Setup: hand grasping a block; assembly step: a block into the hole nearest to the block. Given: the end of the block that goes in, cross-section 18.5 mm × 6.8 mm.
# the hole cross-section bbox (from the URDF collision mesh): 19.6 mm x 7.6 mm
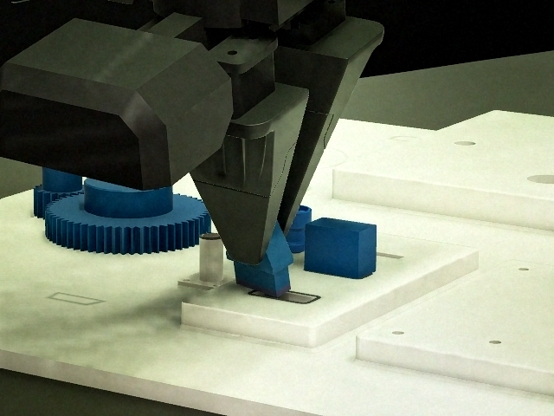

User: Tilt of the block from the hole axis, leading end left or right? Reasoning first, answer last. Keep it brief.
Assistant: Leading end at (263, 286)
10 mm back along its center line: (260, 259)
If it were straight, that would be at (263, 256)
The difference has a component of 3.8 px left
At about 3.07 px/mm, that's 3.8 / 3.07 = 1.2 mm
Its tail end leans asin(1.2 / 10) = 7° that way, so its leading end points right
=> right
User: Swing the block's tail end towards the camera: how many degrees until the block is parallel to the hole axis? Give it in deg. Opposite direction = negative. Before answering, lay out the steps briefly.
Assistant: Leading end at (263, 286)
10 mm back along its center line: (260, 259)
If it were straight, that would be at (263, 256)
The difference has a component of 1.7 px closer to the camera
At about 0.78 px/mm, that's 1.7 / 0.78 = 2.2 mm
Its tail end leans asin(2.2 / 10) = 13° that way, so its leading end points farther from the camera
=> -13
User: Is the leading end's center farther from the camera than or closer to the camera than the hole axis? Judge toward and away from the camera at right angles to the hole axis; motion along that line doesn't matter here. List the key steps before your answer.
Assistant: Leading end at (263, 286), hole at (284, 295)
Gap along the axis ≈ 1.6 mm
Pushed straight in, it lands at (263, 291)
Its miss has a component of 3.9 px farther from the camera
Scale that way ≈ 0.83 px/mm
Offset = 3.9 / 0.83 = 4.7 mm
=> farther
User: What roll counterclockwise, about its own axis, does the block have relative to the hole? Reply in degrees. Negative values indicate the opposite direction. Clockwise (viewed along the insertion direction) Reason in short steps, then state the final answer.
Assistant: Across its leading end, its midline runs from (256, 290) to (270, 282)
Matched to the hole, that would run from (258, 291) to (268, 281)
So it's rolled about 12° clockwise
=> -12
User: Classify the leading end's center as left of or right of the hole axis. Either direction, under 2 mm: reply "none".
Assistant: left
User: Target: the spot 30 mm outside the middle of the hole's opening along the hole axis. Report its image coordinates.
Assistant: (285, 205)
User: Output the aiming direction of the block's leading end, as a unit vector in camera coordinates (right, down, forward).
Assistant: [0.11, 0.89, 0.44]
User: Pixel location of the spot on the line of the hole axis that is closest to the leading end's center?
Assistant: (284, 290)
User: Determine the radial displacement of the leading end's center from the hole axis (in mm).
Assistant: 8.3 mm
